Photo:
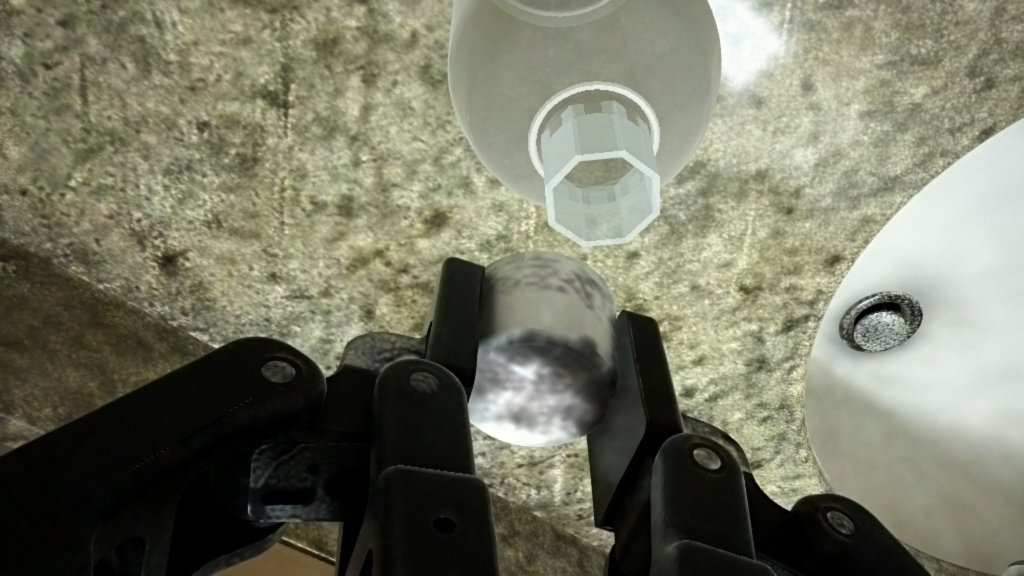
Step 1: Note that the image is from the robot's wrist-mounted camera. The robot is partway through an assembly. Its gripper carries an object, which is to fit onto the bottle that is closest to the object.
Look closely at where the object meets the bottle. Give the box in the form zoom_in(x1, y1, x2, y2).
zoom_in(280, 50, 700, 470)
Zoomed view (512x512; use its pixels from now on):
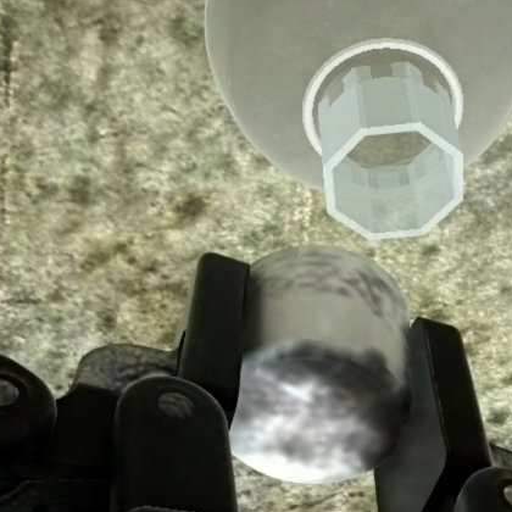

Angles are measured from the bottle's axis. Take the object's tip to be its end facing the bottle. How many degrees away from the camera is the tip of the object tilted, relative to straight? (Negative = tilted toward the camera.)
3°

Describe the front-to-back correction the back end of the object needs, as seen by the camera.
Leaning away from the camera

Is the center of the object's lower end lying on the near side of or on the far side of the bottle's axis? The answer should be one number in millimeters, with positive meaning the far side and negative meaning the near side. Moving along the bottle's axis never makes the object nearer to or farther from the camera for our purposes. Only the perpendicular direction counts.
+12.3

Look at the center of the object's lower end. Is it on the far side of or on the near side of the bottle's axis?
Far side
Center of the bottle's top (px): (393, 184)
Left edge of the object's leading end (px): (225, 324)
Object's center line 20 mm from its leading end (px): (309, 411)
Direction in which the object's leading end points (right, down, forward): [0.07, -0.61, 0.79]
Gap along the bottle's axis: 16.4 mm
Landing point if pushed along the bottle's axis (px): (313, 254)
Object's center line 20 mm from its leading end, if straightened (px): (321, 415)
